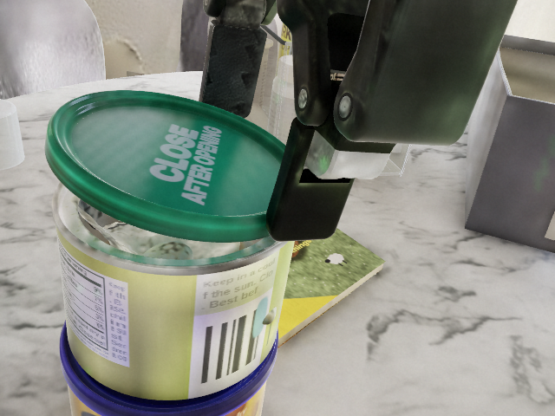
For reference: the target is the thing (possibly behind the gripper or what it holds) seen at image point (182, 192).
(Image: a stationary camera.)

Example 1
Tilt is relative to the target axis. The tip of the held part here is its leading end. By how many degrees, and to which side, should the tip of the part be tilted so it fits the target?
11.3° to the right
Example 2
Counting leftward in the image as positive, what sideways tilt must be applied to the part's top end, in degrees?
11.3°
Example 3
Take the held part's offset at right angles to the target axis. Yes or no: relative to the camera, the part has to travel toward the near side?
Yes
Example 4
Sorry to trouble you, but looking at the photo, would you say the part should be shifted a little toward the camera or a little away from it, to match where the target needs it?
toward
